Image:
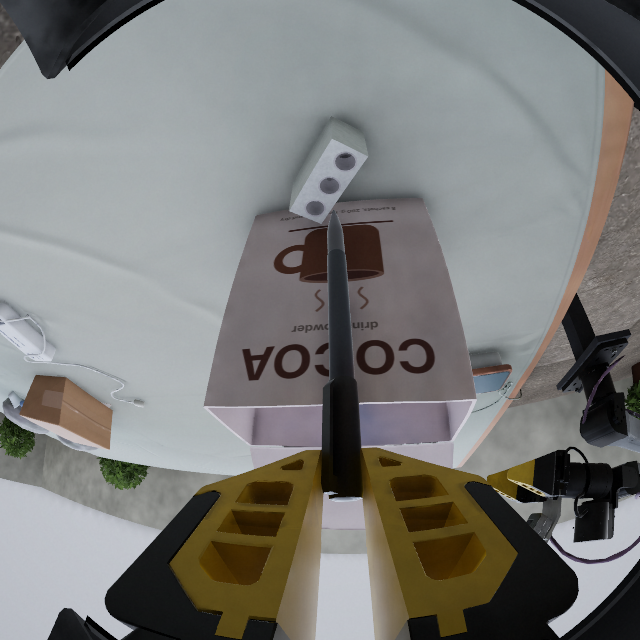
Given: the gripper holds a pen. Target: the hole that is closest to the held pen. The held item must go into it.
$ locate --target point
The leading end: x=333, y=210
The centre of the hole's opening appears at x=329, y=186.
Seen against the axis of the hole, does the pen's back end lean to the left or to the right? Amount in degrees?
1° right

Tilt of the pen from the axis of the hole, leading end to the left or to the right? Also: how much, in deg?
1° left

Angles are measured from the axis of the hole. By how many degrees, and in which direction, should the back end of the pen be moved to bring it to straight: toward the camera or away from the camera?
5°, away from the camera

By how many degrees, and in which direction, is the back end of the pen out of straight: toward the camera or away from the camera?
5°, toward the camera

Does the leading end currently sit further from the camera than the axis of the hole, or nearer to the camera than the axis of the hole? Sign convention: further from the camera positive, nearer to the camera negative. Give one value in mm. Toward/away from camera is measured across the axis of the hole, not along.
2.8

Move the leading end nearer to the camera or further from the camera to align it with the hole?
nearer
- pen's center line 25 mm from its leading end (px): x=335, y=235
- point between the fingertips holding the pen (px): x=341, y=461
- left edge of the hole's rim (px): x=319, y=186
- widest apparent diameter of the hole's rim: 19 px
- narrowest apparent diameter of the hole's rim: 16 px
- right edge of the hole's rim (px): x=339, y=186
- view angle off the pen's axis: 31°
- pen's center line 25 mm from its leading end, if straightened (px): x=334, y=238
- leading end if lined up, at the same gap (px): x=329, y=206
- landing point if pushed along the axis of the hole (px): x=333, y=189
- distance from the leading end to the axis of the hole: 3.8 mm
